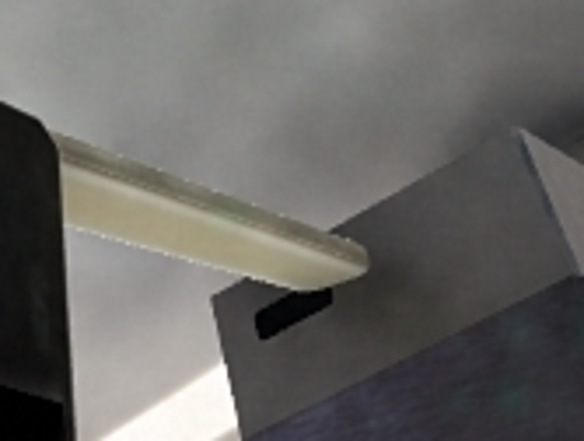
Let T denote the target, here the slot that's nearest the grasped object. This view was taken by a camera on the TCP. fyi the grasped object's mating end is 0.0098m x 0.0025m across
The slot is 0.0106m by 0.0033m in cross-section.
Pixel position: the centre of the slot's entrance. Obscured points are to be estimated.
(293, 308)
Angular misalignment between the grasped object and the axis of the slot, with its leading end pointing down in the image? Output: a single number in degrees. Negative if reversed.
-4
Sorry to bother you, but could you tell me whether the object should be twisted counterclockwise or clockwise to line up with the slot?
Counterclockwise
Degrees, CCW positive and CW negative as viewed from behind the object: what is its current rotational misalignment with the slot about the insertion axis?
-6°
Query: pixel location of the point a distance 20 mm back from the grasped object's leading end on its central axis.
(233, 236)
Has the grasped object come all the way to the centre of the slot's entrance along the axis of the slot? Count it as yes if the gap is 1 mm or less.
yes
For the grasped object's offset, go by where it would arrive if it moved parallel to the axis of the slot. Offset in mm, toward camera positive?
5 mm
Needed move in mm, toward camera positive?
-5 mm
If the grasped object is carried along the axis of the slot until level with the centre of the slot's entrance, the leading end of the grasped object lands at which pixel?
(344, 273)
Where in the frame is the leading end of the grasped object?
(340, 271)
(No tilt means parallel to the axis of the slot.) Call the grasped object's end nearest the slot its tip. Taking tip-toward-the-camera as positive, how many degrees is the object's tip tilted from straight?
-7 degrees
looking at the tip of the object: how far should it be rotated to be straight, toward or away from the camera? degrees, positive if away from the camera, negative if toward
-7°
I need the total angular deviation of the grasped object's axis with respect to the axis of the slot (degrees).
8°
